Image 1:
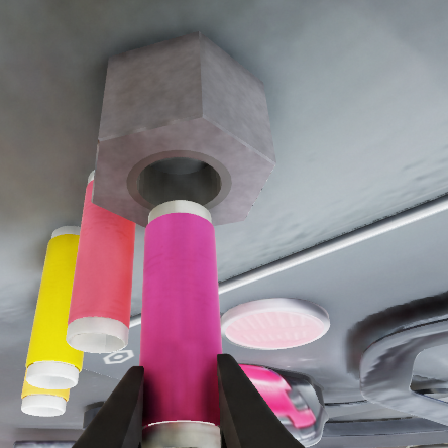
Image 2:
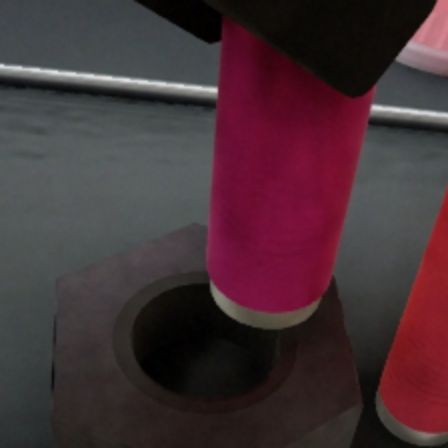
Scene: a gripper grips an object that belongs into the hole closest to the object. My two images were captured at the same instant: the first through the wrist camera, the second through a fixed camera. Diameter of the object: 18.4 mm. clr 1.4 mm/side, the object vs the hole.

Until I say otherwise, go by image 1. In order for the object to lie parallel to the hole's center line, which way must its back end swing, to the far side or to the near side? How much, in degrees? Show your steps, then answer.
If it were straight, the object would be seen about 56° from end-on
It's seen about 56° from end-on
Its back end leans 56 - 56 = 0°
Answer: 0 degrees
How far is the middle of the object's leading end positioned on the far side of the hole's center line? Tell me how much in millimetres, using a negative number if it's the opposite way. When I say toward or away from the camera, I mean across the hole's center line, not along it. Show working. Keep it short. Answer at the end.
Image 1: leading end at [179, 217], hole at [179, 185]
Image 2: leading end at [265, 288], hole at [206, 338]
Let g be the gap along the axis, d the offset away from image 1's camera, and s the offset to the right in image 1
s ≈ 0.1 mm
In image 1 it looks 8.7 mm out along the axis: 0.79 g + 0.62 d = 8.7
In image 2 it looks 8.2 mm across the axis (right is positive): 0.64 d - 0.77 s = 8.2
Solving: g = 0.9 mm, d = 12.9 mm
Answer: 12.9
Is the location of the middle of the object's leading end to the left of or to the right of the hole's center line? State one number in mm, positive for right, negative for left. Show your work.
Leading end at [179, 217], hole at [179, 185]
Gap along the axis ≈ 0.9 mm
Pushed straight in, it lands at [179, 214]
Its miss has a component of 0.5 px right
Scale that way ≈ 3.82 px/mm
Offset = 0.5 / 3.82 = 0.1 mm
Answer: 0.1
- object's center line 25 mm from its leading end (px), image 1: [180, 303]
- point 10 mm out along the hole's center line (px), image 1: [179, 218]
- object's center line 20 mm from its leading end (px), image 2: [281, 185]
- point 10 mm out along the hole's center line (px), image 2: [210, 290]
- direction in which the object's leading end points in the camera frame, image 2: [-0.15, 0.61, 0.77]
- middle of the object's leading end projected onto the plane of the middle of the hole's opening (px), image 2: [265, 292]
